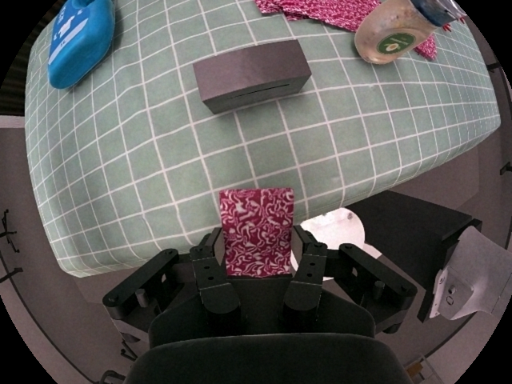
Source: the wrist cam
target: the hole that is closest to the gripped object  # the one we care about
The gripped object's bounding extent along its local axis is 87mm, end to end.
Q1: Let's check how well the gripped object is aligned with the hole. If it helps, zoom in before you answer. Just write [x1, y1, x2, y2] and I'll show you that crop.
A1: [30, 0, 340, 310]
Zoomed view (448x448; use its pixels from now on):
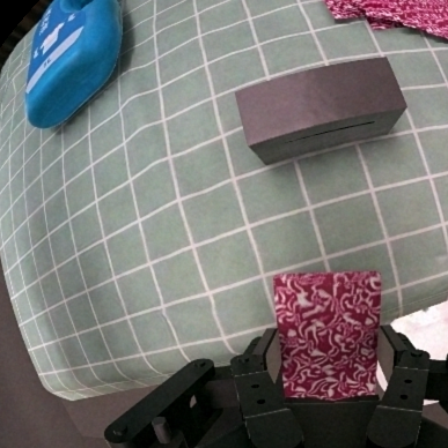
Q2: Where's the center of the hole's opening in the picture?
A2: [330, 131]
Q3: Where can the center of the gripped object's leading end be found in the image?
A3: [327, 272]
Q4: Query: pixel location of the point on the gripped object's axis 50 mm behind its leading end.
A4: [329, 357]
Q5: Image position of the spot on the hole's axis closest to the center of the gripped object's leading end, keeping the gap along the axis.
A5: [365, 254]
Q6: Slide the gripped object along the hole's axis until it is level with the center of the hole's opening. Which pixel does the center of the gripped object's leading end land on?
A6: [285, 126]
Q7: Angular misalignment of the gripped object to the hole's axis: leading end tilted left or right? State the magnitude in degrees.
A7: Right, 14 degrees
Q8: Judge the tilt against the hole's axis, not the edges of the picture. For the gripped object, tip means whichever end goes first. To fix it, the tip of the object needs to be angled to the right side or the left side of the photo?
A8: It needs to be angled to the left side.
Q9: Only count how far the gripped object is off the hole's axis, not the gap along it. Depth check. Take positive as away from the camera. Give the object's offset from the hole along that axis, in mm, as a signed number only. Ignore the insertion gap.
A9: -28.4
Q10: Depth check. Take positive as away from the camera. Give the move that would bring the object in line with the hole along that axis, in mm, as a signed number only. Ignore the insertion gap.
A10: +28.4
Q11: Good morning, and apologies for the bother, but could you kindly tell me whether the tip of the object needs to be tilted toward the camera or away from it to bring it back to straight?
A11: Away
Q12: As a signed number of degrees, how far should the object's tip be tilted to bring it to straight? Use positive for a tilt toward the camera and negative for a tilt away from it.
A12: -4°
